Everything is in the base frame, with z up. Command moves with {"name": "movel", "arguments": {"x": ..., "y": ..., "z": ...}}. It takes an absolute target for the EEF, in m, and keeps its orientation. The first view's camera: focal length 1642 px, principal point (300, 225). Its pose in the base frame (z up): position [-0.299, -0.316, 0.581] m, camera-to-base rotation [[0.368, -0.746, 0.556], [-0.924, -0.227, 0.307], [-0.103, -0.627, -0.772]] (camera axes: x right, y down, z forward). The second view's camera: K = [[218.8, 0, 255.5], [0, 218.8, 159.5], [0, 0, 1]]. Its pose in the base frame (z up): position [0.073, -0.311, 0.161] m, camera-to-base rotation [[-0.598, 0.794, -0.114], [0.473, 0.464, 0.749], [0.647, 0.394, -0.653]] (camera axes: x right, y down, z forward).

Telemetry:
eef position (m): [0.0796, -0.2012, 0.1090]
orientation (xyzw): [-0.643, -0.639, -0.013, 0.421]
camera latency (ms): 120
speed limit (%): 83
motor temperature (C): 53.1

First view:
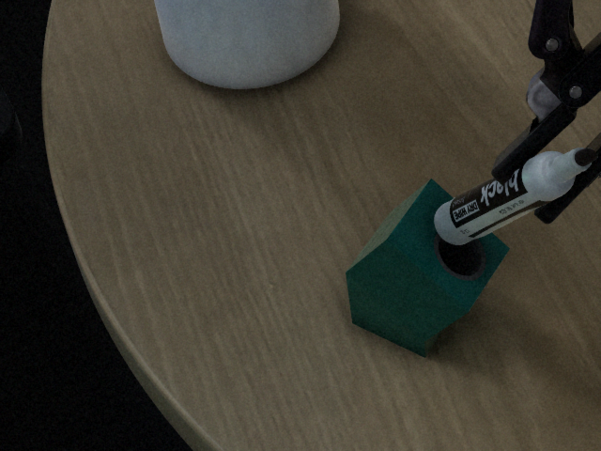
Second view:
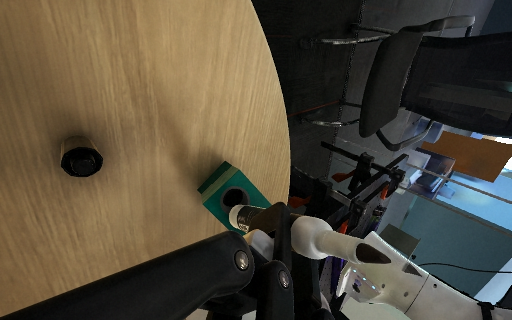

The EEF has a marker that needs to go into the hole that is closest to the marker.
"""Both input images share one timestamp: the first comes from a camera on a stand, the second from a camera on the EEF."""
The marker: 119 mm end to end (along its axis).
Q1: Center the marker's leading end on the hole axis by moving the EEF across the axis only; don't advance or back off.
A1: {"name": "movel", "arguments": {"x": 0.0722, "y": -0.2084, "z": 0.1041}}

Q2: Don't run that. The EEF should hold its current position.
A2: {"name": "movel", "arguments": {"x": 0.0796, "y": -0.2012, "z": 0.1090}}
